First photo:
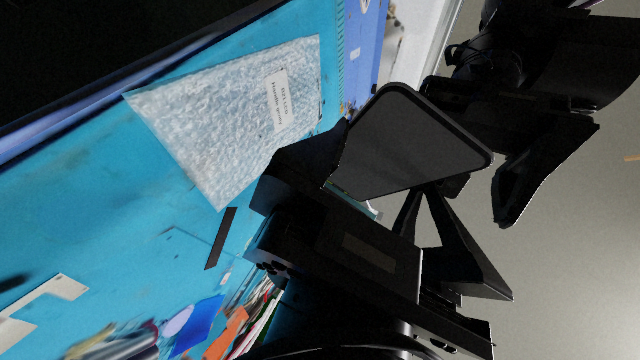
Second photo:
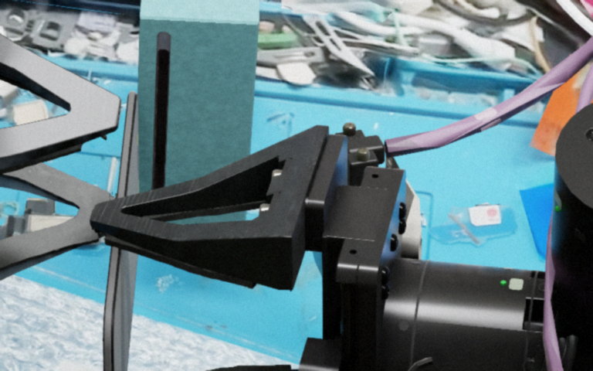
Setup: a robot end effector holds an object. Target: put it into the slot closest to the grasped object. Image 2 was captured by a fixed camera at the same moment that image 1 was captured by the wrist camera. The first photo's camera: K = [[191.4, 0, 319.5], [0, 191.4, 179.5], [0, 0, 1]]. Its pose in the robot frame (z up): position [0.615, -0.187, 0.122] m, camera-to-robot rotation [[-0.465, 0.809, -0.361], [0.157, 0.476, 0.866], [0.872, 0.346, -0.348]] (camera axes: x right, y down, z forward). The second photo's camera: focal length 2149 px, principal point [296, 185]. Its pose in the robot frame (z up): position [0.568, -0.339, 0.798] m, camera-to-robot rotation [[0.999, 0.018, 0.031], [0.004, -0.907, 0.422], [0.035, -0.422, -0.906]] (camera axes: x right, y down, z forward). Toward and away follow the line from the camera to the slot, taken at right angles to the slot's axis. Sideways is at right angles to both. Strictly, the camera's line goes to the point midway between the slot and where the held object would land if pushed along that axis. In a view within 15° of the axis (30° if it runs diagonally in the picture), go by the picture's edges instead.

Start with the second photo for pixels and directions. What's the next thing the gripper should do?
Shift the object 9 mm to the right and 14 mm toward the viewer. Then guide it straight in.
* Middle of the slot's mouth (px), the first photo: [340, 199]
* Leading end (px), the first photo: [334, 186]
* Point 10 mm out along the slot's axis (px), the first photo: [344, 197]
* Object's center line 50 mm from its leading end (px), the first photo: [355, 174]
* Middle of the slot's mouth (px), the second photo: [160, 131]
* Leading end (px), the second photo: [134, 161]
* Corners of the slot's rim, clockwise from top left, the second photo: [157, 48], [169, 49], [163, 210], [151, 209]
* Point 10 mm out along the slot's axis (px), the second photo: [159, 146]
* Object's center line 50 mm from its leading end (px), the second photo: [126, 239]
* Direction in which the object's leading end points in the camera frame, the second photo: [-0.01, -0.57, 0.82]
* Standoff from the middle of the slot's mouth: 0 mm
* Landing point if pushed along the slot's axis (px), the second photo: [134, 160]
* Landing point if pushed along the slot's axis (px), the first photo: [334, 186]
